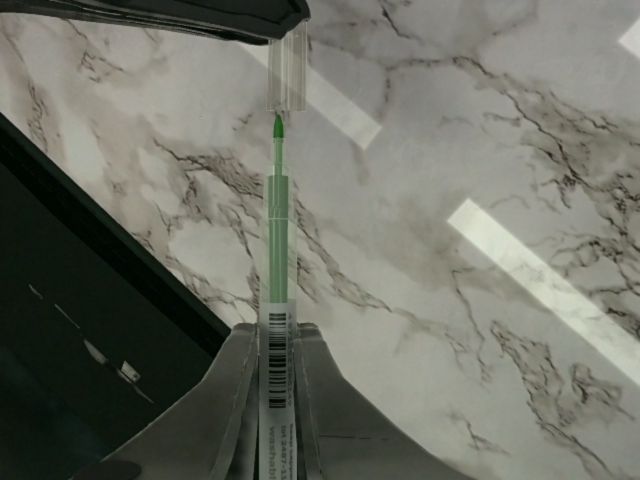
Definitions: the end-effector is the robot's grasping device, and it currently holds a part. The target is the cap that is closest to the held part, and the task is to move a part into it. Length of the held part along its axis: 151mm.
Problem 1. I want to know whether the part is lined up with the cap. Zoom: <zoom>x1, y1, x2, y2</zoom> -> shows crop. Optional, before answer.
<zoom>200, 100, 340, 240</zoom>
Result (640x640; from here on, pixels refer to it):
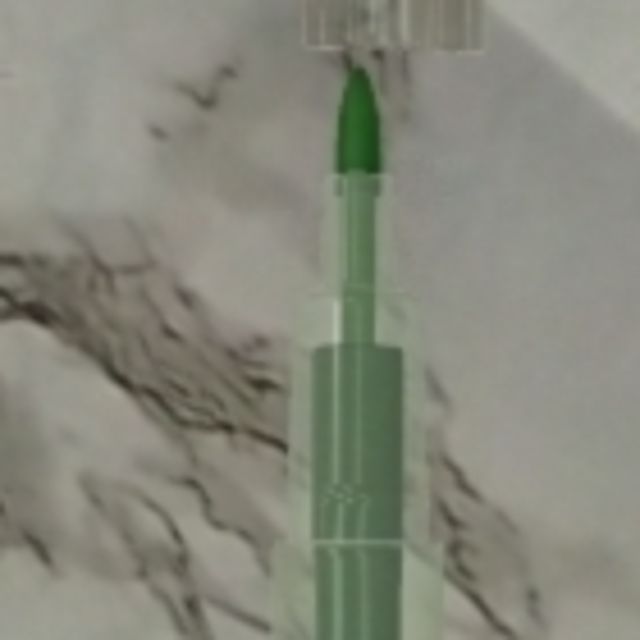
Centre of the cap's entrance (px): [395, 48]
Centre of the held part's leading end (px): [358, 65]
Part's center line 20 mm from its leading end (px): [358, 419]
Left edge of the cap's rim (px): [320, 46]
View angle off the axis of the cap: 89°
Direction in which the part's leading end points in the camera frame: [0.00, -1.00, -0.03]
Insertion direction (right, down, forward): [0.03, -0.98, -0.21]
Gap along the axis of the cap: 1.0 mm
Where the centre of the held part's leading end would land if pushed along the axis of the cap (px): [359, 47]
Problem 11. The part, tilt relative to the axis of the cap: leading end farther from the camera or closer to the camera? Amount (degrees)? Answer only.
10° farther
